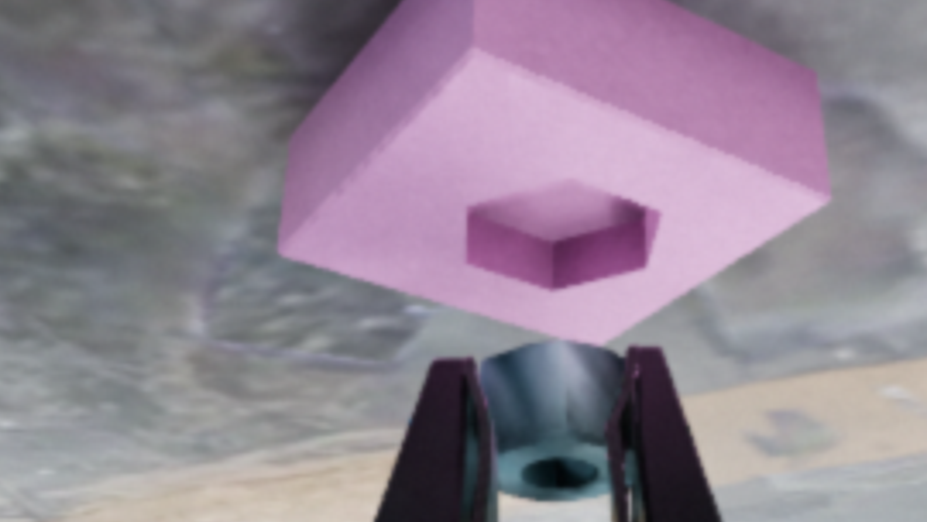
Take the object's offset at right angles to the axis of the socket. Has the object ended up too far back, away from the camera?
Yes

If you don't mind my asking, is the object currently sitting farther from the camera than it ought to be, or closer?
farther

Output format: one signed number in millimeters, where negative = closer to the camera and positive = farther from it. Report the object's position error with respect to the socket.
3.2

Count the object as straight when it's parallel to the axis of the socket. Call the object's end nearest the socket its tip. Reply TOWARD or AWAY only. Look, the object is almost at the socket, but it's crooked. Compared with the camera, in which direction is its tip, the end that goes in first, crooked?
AWAY
